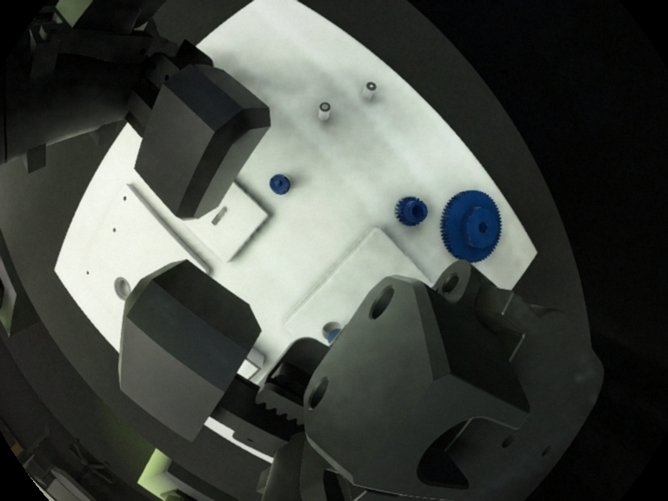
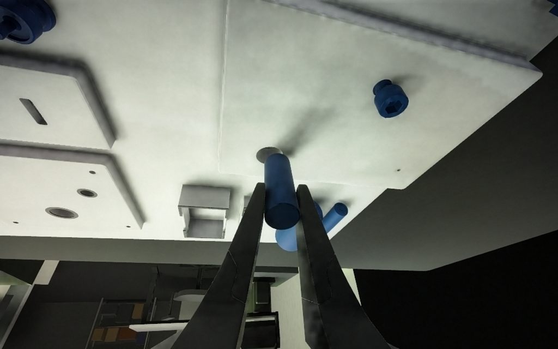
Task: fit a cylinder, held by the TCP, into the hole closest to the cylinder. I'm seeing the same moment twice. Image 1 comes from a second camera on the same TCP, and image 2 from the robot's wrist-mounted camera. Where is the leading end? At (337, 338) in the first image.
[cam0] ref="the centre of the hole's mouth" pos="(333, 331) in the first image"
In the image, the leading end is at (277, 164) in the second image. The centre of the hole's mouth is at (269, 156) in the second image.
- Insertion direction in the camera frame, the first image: [-0.09, -0.15, 0.99]
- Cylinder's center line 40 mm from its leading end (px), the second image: (281, 204)
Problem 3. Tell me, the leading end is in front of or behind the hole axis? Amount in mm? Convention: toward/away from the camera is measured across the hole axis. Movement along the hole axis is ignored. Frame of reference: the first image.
Behind, 4 mm
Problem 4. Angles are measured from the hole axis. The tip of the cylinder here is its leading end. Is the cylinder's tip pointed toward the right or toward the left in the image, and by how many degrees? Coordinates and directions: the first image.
Toward the left, 14°
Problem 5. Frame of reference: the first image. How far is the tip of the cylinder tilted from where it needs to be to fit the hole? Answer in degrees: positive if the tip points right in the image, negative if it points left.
-14°
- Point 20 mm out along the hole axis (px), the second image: (270, 182)
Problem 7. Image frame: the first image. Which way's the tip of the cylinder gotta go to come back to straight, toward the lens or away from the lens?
Toward
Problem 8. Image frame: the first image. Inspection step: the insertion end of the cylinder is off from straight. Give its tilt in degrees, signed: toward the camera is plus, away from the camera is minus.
-18°
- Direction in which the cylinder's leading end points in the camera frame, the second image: [-0.05, -0.52, 0.85]
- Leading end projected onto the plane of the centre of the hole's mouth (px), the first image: (337, 335)
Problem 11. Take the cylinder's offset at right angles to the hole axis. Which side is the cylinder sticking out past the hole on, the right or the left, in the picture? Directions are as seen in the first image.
right
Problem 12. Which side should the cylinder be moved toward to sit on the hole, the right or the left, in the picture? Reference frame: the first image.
left
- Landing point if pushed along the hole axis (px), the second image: (276, 157)
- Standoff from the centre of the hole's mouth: 6 mm
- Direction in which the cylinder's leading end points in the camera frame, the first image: [-0.27, 0.19, 0.94]
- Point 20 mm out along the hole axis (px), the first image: (335, 343)
